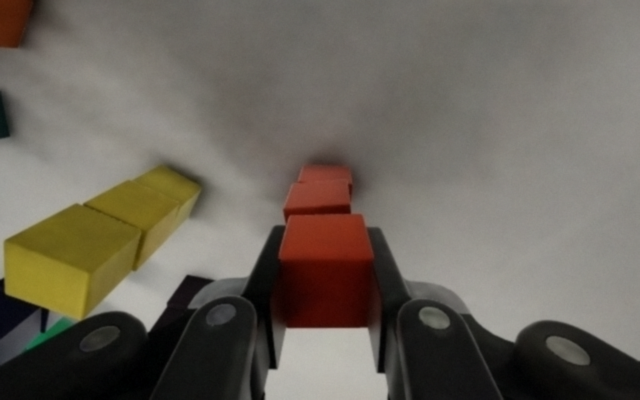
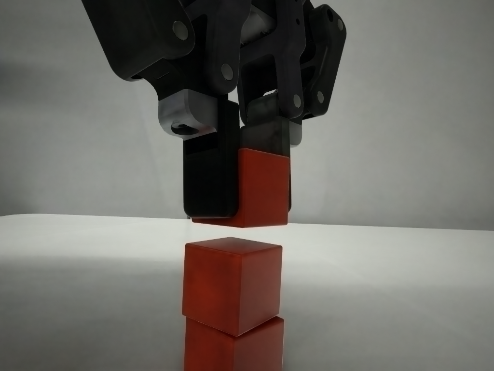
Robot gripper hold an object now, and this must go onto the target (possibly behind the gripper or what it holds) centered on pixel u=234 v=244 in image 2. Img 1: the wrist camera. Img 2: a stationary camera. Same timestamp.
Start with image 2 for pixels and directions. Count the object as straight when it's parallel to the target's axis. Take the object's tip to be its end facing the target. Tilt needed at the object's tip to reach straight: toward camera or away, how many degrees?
Away, 2°

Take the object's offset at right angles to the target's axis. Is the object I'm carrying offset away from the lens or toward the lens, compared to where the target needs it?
It's offset away from the lens.

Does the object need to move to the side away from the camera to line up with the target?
No

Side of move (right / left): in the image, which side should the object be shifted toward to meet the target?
Left

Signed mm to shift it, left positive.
1.6 mm

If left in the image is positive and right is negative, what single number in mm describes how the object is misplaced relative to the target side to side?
-1.6 mm
